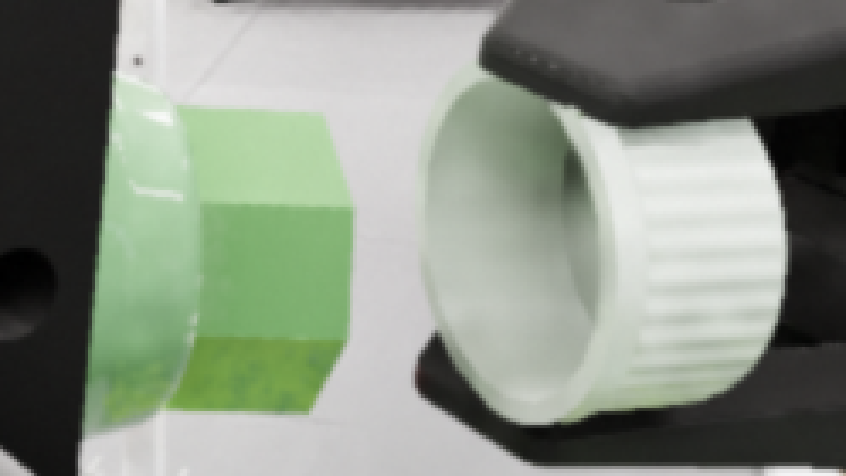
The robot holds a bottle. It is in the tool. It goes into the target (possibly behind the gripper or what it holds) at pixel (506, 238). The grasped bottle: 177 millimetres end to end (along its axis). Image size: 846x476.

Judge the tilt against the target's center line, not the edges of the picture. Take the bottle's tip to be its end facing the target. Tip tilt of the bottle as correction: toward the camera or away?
As correction, the tip should be tilted 2° away from the camera.
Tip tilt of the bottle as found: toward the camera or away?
As found, the tip is tilted 2° toward the camera.
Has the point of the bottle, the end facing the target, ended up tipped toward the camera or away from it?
Toward the camera
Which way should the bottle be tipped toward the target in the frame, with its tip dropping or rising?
rising
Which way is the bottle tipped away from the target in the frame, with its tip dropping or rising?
dropping
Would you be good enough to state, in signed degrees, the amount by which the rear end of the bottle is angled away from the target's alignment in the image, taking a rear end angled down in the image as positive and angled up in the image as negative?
-7°
